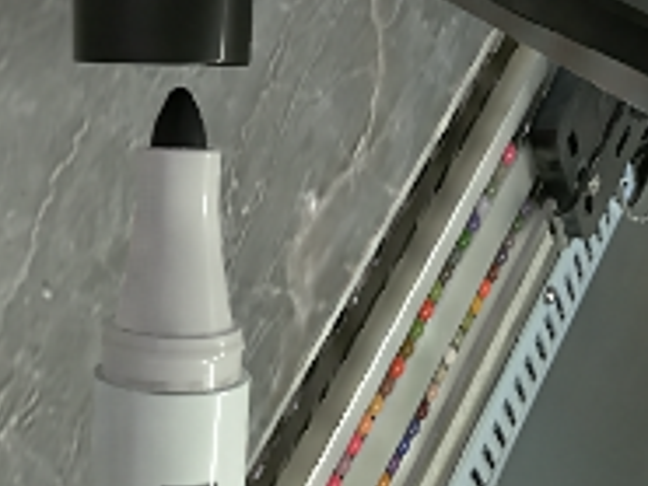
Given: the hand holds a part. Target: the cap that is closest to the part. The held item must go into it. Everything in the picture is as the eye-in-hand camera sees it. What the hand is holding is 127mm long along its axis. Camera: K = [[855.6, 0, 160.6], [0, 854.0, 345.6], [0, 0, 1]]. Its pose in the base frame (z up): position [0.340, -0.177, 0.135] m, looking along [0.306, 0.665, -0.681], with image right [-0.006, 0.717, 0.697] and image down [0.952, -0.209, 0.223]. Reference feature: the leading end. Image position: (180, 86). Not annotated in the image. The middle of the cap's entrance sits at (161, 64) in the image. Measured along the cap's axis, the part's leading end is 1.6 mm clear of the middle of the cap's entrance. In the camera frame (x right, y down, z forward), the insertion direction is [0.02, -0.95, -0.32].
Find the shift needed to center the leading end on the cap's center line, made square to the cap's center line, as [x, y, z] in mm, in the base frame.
[0.0, -1.2, -1.0]

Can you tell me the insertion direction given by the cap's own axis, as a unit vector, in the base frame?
[-1.00, 0.00, 0.02]

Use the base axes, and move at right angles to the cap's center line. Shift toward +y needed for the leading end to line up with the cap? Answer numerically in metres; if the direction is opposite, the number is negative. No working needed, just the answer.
-0.0012

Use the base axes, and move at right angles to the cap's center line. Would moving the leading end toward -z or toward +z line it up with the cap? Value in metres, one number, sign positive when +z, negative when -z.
-0.0010

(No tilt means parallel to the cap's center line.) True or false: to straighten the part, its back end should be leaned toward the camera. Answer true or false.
false

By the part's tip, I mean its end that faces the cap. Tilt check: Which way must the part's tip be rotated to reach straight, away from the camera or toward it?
The tip must be rotated 4° toward the camera.

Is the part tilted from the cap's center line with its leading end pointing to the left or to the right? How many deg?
0°

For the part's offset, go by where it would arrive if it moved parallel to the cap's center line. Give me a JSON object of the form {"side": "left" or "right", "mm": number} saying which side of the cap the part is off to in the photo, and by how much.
{"side": "right", "mm": 1.6}

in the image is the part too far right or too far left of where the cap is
too far right

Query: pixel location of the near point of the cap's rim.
(160, 65)

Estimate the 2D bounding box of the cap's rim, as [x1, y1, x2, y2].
[83, 62, 238, 66]

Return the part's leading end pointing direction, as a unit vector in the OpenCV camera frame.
[0.03, -0.97, -0.25]

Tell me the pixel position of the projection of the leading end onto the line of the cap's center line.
(160, 86)

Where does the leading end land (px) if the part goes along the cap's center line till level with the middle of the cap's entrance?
(181, 64)
